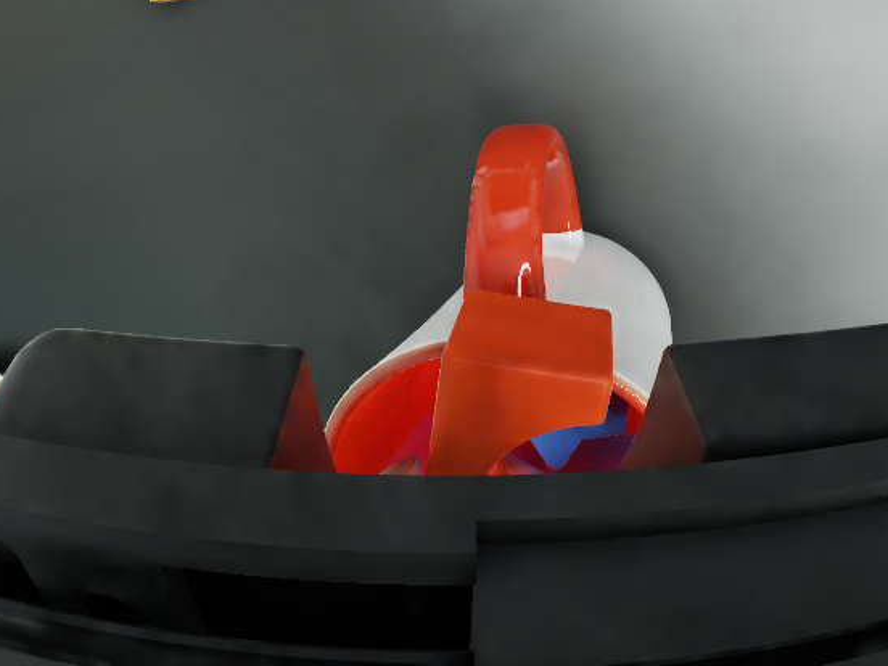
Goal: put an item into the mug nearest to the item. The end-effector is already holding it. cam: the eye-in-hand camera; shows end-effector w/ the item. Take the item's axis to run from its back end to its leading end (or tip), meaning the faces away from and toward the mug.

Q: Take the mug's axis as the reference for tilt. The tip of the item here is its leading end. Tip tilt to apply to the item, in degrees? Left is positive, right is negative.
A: -5°

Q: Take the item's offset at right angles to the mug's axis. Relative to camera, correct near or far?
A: Far
